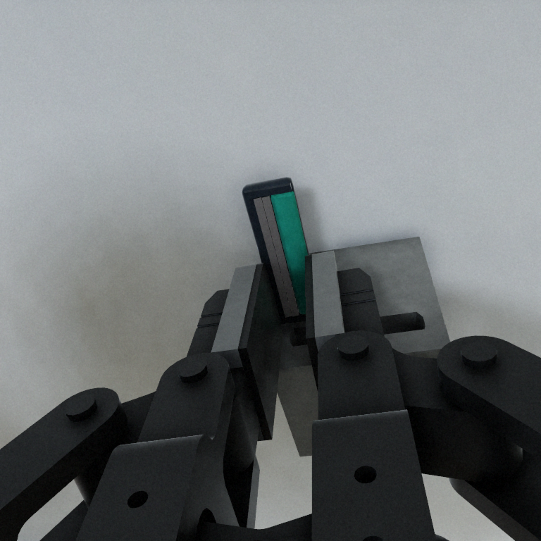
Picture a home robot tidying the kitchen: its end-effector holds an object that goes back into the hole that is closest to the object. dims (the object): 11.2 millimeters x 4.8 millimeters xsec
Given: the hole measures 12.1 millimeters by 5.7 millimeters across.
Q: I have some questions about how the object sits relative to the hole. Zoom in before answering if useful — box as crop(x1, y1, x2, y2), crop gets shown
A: crop(190, 110, 430, 350)
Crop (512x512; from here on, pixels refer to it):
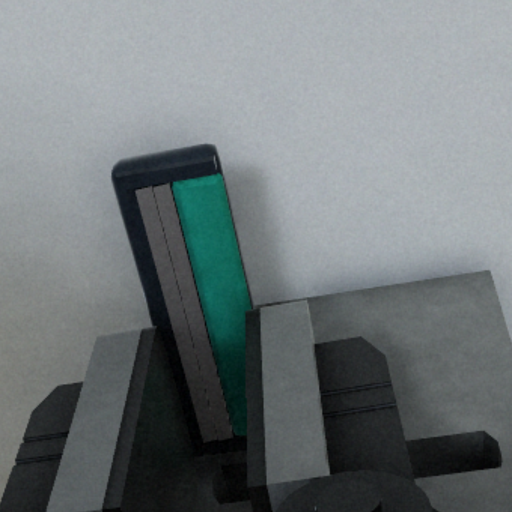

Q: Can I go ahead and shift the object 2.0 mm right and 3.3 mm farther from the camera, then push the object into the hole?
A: No. That move goes the wrong way. Swing the object's back end 10.0° closer to the camera, pivoting on its leading end. Shift the object 2.0 mm right and 3.3 mm closer to the camera. Then slide it straight in.

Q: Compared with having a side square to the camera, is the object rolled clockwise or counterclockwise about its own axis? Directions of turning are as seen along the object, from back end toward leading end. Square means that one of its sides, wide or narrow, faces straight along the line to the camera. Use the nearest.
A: clockwise

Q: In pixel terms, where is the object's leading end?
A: x=234, y=440

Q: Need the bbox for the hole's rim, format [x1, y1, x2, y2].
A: [211, 455, 313, 503]

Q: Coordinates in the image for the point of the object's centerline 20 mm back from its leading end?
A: x=200, y=305

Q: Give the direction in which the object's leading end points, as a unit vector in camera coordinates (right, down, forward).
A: [0.22, 0.79, 0.58]

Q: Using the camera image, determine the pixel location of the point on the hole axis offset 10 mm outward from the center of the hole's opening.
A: x=249, y=427

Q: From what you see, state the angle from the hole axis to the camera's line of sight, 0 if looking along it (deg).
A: 37.3

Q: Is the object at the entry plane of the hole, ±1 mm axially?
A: no

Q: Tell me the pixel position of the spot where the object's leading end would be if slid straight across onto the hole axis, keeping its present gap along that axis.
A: x=256, y=457

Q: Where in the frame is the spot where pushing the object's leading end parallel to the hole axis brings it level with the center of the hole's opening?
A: x=240, y=462

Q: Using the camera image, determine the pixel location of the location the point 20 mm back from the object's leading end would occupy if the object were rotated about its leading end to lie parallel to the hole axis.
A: x=205, y=325
